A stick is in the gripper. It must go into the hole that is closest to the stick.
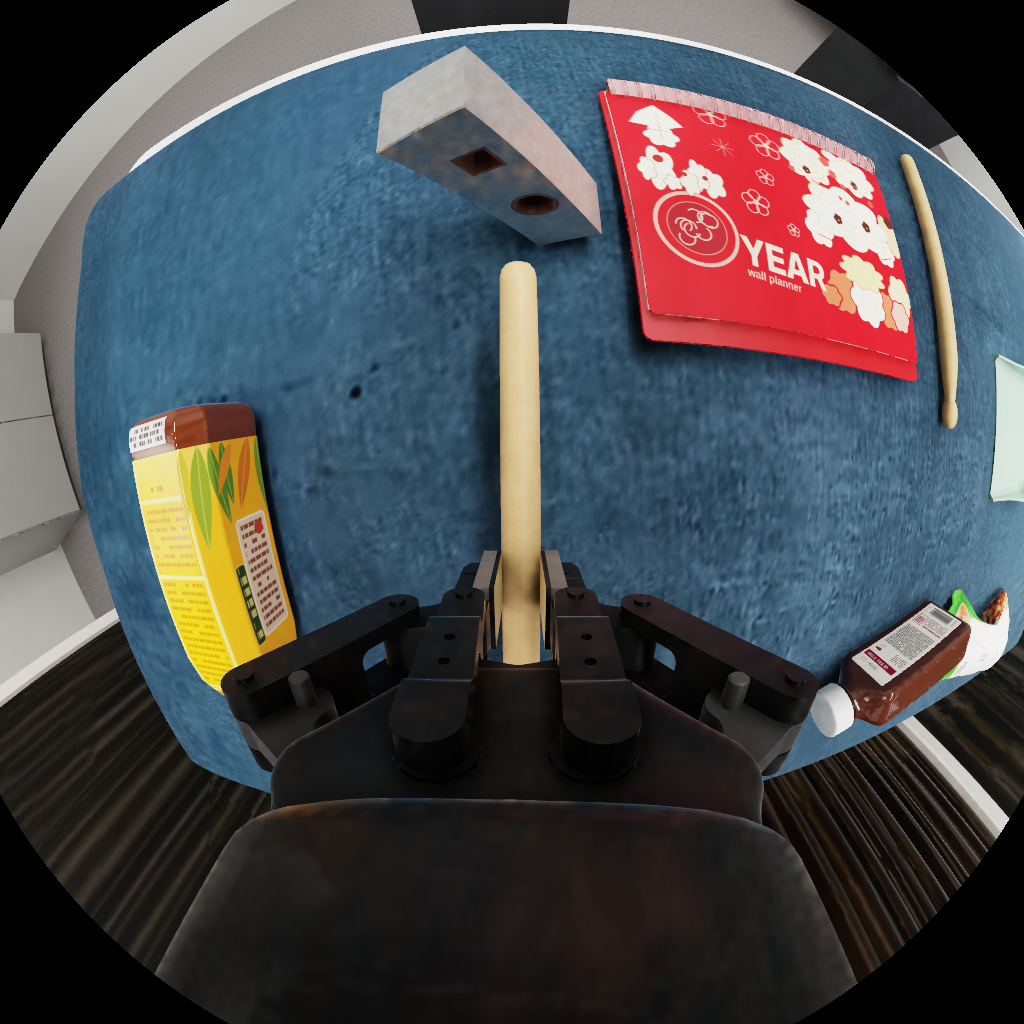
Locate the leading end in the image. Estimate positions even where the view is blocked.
(517, 263)

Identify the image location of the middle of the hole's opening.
(534, 204)

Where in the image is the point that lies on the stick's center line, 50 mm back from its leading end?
(519, 395)

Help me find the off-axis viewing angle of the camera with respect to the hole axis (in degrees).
60.7 degrees

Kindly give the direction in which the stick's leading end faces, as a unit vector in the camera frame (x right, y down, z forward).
[-0.01, -0.97, -0.24]

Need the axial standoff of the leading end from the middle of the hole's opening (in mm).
30 mm

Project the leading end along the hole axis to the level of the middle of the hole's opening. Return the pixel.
(514, 195)

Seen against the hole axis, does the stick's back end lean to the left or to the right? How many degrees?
left, 1.4 degrees

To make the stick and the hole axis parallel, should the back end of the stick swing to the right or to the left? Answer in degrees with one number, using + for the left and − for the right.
-1.4

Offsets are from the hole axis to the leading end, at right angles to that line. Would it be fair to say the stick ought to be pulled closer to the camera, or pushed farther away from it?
pushed

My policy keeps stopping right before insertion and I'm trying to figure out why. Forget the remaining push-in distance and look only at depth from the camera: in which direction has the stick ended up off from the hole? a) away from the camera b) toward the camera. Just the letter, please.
b

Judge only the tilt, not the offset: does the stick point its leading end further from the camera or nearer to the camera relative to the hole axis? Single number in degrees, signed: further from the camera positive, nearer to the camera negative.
0.5
